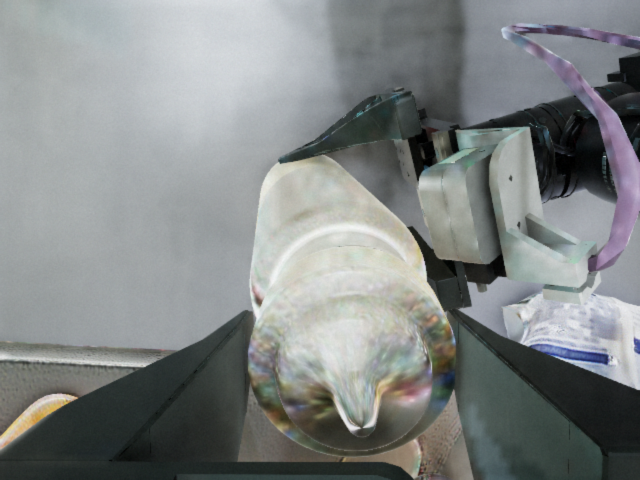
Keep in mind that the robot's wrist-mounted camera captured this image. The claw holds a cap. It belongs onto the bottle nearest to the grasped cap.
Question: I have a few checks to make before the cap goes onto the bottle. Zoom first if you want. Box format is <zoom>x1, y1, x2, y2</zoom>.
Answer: <zoom>130, 110, 500, 480</zoom>
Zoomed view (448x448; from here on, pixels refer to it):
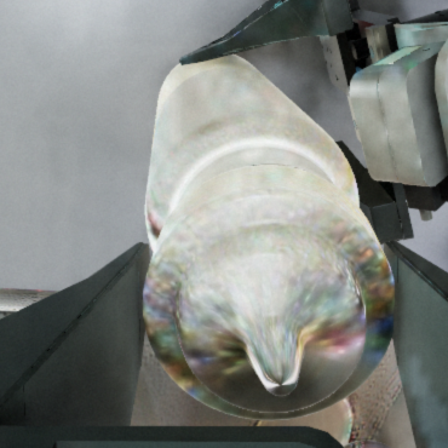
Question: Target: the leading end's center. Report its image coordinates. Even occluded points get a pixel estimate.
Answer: (266, 272)
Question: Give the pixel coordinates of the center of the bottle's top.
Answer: (266, 249)
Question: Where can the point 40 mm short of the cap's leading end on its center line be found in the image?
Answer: (271, 364)
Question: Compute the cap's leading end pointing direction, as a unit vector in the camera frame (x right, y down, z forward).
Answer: [0.03, -0.25, 0.97]
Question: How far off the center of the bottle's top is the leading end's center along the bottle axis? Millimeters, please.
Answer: 14.2 mm
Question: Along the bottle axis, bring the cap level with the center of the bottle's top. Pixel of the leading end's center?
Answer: (258, 249)
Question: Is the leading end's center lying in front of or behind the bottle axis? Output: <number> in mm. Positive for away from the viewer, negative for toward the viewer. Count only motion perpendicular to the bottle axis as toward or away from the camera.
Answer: -0.8
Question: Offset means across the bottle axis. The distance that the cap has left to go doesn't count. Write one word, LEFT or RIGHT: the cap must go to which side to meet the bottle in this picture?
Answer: RIGHT
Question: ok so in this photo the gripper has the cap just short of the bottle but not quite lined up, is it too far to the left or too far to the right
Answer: too far to the left
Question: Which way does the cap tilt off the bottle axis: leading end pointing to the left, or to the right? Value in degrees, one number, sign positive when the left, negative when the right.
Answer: -7
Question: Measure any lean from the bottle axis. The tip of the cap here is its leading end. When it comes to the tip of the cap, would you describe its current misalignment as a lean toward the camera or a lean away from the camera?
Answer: Away
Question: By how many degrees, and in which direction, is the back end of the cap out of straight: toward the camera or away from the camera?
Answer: 4°, toward the camera
